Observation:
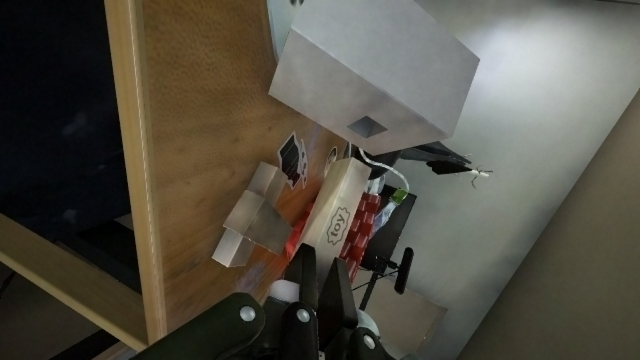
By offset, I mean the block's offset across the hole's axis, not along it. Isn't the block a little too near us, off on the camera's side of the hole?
No

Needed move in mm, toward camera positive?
6.5 mm

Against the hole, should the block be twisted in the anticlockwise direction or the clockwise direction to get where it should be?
anticlockwise

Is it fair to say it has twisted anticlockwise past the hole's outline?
No

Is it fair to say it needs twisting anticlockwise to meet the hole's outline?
Yes

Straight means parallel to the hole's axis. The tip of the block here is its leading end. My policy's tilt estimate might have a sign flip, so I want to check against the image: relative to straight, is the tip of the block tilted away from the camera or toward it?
The tip is tilted away from the camera.

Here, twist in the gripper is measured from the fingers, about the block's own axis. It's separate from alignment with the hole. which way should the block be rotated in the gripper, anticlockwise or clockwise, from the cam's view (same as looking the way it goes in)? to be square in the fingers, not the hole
anticlockwise

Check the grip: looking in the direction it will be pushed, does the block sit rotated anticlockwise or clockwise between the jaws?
It sits rotated clockwise between the jaws.
